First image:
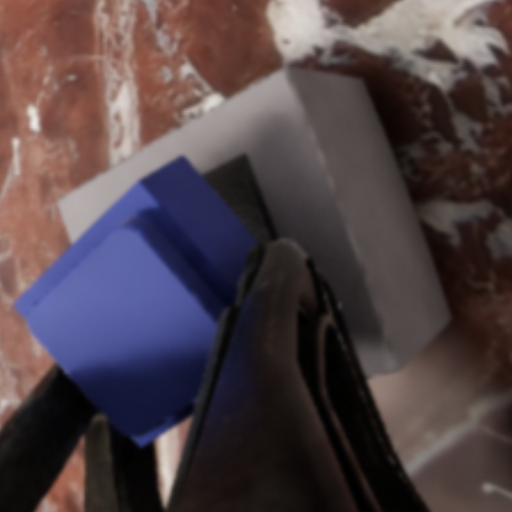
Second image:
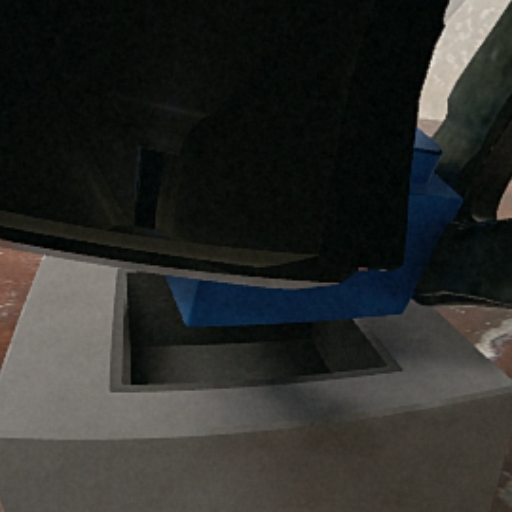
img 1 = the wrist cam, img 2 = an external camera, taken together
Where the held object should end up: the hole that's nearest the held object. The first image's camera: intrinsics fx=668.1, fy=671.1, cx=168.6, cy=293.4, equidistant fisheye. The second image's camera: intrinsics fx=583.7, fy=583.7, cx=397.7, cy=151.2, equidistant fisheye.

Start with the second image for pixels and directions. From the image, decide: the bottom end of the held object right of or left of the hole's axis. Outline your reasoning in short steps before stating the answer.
Leading end at (258, 245), hole at (238, 316)
Gap along the axis ≈ 10.7 mm
Pushed straight in, it lands at (255, 312)
Its miss has a component of 17.6 px right
Scale that way ≈ 6.82 px/mm
Offset = 17.6 / 6.82 = 2.6 mm
Final answer: right
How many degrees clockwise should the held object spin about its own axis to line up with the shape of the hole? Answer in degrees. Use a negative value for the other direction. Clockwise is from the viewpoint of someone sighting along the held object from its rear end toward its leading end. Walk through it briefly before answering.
Across its leading end, its midline runs from (150, 239) to (348, 247)
Matched to the hole, that would run from (147, 221) to (358, 263)
So it's rolled about 15° counterclockwise
Final answer: 15
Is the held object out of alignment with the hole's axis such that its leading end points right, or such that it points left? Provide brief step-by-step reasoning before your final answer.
Leading end at (258, 245)
10 mm back along its center line: (281, 185)
If it were straight, that would be at (262, 176)
The difference has a component of 19.2 px right
At about 7.35 px/mm, that's 19.2 / 7.35 = 2.6 mm
Its rear end leans asin(2.6 / 10) = 15° that way, so its leading end points left
Final answer: left
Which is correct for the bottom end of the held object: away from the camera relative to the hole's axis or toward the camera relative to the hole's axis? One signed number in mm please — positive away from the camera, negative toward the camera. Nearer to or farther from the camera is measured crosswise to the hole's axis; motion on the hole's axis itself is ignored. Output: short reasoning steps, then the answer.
The second image: leading end at (258, 245), hole at (238, 316)
The first image: leading end at (180, 281), hole at (205, 279)
Let g be the gap along the axis, d the offset away from the second image's camera, and s the offset to the right in the second image
s ≈ 2.6 mm
In the second image it looks 10.1 mm out along the axis: 0.89 g + 0.46 d - 0.01 s = 10.1
In the first image it looks -1.1 mm across the axis (down is positive): -0.99 d + 0.16 s = -1.1
Solving: g = 10.6 mm, d = 1.5 mm
Final answer: 1.5
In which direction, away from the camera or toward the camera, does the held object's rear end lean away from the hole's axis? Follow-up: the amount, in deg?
12 degrees toward
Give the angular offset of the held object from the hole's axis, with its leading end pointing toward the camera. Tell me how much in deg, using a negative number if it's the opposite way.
-12
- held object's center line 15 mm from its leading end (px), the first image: (149, 315)
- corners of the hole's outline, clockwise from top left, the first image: (117, 226), (242, 163), (308, 341), (173, 378)
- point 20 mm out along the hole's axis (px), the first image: (137, 303)
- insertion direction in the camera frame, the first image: [0.61, -0.21, 0.76]
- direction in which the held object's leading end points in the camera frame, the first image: [0.34, -0.37, 0.86]
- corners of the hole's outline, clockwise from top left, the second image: (125, 271), (316, 268), (388, 366), (122, 385)
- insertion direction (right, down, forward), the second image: [-0.11, 0.98, 0.18]
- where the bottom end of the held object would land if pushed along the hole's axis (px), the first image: (214, 269)
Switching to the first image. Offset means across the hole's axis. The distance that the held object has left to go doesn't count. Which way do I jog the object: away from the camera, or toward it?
away
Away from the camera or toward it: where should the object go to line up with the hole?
Away from it
